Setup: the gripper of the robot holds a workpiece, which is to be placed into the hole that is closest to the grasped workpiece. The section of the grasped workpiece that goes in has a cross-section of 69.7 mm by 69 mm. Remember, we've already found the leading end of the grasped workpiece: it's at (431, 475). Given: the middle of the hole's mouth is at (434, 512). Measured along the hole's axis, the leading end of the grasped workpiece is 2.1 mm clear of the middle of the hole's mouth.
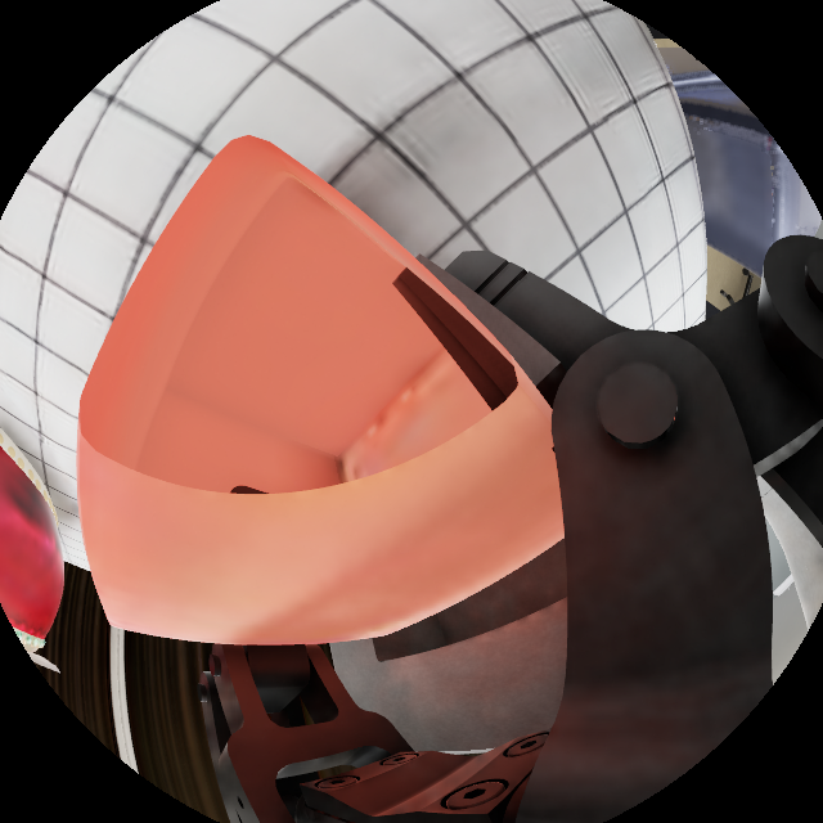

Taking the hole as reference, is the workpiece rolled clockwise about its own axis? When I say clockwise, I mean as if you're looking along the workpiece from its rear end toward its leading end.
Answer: no
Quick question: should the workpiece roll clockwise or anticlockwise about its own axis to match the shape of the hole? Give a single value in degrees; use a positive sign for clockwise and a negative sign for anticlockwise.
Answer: 3.9
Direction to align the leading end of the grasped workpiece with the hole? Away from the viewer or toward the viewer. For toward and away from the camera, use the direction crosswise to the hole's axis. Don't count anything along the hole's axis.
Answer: toward
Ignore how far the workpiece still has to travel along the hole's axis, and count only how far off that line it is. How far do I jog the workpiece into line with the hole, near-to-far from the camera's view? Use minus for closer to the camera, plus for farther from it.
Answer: -3.2 mm
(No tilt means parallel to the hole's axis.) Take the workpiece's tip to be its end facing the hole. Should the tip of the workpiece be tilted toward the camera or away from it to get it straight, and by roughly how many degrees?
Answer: Toward the camera, 1.6°
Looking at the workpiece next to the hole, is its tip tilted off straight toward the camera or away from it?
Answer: Its tip is tilted off away from the camera.
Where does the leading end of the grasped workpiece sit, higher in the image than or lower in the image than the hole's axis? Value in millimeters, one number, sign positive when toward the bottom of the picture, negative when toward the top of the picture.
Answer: -9.4
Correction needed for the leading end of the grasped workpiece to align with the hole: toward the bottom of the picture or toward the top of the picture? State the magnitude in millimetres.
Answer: 9.4 mm down
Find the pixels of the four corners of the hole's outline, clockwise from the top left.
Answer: (341, 475), (483, 350), (621, 566), (378, 662)
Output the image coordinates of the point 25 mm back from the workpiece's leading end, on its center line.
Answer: (362, 449)
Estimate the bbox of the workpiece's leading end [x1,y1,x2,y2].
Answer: [337, 326, 616, 635]
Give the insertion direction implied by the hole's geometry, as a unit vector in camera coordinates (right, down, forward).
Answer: [0.67, 0.39, 0.63]
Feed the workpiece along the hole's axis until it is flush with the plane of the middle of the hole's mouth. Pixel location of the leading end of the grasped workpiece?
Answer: (436, 477)
